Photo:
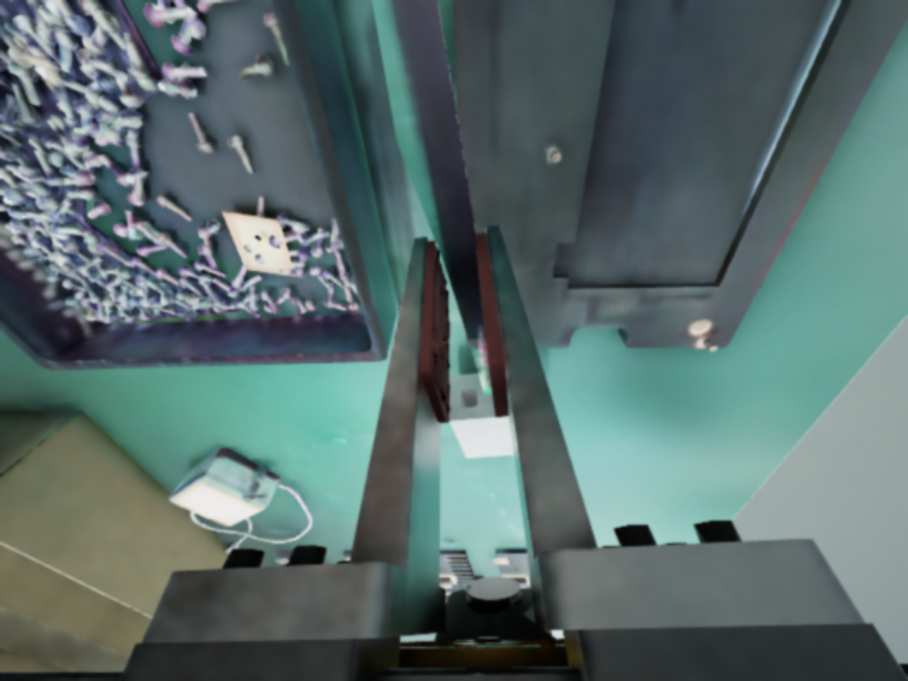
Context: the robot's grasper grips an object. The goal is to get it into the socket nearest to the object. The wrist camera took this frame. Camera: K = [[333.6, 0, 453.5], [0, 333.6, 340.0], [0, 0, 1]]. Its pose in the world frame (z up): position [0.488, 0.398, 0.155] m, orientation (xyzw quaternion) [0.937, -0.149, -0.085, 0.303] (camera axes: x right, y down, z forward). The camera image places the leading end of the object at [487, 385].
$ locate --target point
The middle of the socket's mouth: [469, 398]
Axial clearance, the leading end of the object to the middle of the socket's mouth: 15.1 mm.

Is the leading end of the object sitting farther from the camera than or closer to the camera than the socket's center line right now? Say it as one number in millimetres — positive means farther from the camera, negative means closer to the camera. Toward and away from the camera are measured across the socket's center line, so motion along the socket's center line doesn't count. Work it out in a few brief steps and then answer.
Leading end at [487, 385], socket at [469, 398]
Gap along the axis ≈ 15.1 mm
Pushed straight in, it lands at [490, 401]
Its miss has a component of 8.8 px closer to the camera
Scale that way ≈ 1.95 px/mm
Offset = 8.8 / 1.95 = 4.5 mm
So: -4.5
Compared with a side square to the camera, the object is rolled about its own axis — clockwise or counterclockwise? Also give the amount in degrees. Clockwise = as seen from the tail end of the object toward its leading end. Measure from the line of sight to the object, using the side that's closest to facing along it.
6° clockwise
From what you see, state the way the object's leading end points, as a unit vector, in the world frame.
[-0.17, -0.95, -0.28]
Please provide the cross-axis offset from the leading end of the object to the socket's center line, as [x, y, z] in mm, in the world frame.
[-9.7, 2.4, -2.5]
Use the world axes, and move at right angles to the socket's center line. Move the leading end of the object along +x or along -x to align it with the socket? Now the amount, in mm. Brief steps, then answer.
Move right ≈ -9.3 mm, along [0.98, -0.11, -0.19]
Move farther from the camera ≈ 4.5 mm, along [-0.15, 0.32, -0.94]
x: -9.3 × 0.98 + 4.5 × -0.15 = -9.8 mm
So: 9.8 mm -x
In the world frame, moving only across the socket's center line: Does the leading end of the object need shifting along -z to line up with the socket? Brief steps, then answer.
Move right ≈ -9.3 mm, along [0.98, -0.11, -0.19]
Move farther from the camera ≈ 4.5 mm, along [-0.15, 0.32, -0.94]
z: -9.3 × -0.19 + 4.5 × -0.94 = -2.5 mm
So: Yes
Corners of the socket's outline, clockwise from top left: [461, 389], [476, 388], [477, 406], [461, 408]
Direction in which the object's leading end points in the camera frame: [0.18, 0.60, 0.78]
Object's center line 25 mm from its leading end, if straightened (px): [480, 352]
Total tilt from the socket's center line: 1°
